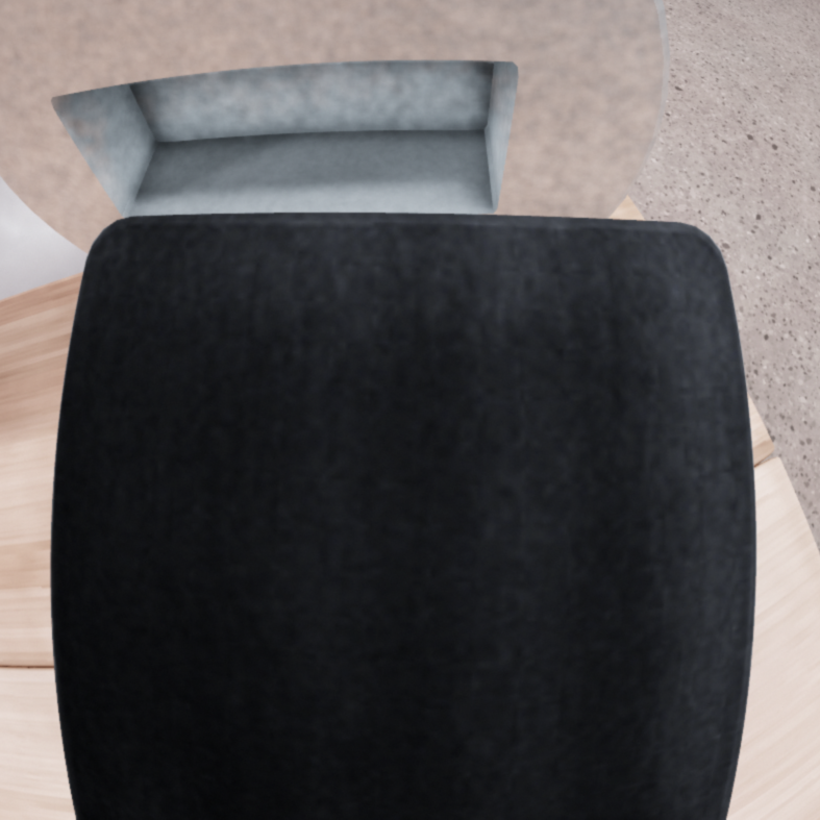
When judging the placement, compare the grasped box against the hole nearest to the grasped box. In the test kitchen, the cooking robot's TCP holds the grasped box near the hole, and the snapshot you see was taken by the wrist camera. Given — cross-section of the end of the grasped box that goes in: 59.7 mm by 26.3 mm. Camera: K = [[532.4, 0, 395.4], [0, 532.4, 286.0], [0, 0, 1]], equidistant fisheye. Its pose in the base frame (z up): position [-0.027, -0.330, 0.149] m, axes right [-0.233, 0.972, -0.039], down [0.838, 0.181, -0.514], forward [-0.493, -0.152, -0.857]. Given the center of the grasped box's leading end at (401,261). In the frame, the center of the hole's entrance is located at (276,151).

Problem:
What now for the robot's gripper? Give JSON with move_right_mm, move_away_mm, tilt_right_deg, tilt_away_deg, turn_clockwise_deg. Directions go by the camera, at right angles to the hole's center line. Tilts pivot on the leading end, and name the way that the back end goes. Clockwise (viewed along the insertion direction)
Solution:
{"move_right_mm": -16.4, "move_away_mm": 5.5, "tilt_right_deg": -3, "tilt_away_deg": -10, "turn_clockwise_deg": -1}

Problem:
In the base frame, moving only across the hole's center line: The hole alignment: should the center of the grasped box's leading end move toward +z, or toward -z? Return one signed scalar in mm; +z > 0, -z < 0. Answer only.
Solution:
-1.7

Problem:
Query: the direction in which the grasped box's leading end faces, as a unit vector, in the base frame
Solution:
[-0.96, -0.21, 0.18]

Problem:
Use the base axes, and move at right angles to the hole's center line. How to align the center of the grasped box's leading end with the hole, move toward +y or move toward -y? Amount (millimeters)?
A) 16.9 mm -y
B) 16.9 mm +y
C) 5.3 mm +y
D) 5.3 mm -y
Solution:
A

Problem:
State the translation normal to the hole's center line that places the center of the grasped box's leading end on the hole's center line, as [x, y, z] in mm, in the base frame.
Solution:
[3.5, -16.9, -1.7]

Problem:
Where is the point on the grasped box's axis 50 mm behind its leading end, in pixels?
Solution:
(395,738)

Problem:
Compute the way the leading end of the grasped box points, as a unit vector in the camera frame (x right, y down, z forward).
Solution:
[0.01, -0.93, 0.36]

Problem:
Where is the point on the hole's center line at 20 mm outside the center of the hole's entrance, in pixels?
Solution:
(248,277)

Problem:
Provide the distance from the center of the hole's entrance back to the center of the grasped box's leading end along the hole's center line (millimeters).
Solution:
19.1 mm

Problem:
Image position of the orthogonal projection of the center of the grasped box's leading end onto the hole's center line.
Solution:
(250,270)

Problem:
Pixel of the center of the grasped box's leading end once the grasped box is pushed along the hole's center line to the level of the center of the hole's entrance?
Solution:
(404,138)
